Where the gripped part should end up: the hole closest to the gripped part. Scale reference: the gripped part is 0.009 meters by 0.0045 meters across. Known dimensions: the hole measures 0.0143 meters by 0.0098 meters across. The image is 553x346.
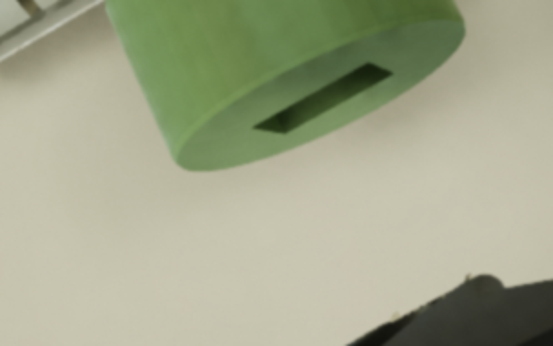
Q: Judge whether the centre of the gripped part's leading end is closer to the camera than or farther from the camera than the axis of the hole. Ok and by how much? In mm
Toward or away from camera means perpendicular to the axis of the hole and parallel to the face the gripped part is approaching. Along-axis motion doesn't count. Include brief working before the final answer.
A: Leading end at (429, 298), hole at (324, 100)
Gap along the axis ≈ 23.8 mm
Pushed straight in, it lands at (328, 87)
Its miss has a component of 9.5 px closer to the camera
Scale that way ≈ 2.28 px/mm
Offset = 9.5 / 2.28 = 4.2 mm
Answer: 4.2 mm closer
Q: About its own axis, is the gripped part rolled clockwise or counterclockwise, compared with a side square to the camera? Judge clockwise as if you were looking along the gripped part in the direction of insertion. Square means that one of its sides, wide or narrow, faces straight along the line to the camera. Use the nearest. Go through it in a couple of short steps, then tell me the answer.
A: Across its leading end, its midline runs from (390, 318) to (469, 278)
Square to the camera, that would run from (389, 321) to (468, 276)
So it's rolled about 13° counterclockwise
Answer: counterclockwise
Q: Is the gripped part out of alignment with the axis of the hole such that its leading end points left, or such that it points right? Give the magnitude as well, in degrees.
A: 3° left
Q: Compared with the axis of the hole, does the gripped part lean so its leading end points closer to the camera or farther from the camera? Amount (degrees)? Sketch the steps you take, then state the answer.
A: If it were straight, the gripped part would be seen about 88° from end-on
It's seen about 99° from end-on
Its rear end leans 99 - 88 = 11° farther from the camera, so its leading end points closer to the camera
Answer: 11° closer
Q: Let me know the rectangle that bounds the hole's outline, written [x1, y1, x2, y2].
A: [250, 62, 394, 134]
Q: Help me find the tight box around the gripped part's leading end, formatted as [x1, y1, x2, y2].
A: [386, 272, 470, 324]
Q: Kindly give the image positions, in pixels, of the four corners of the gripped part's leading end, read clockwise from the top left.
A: (393, 313), (470, 272), (467, 283), (386, 324)
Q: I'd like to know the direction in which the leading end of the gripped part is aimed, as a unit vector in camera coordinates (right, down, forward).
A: [-0.48, -0.87, -0.02]
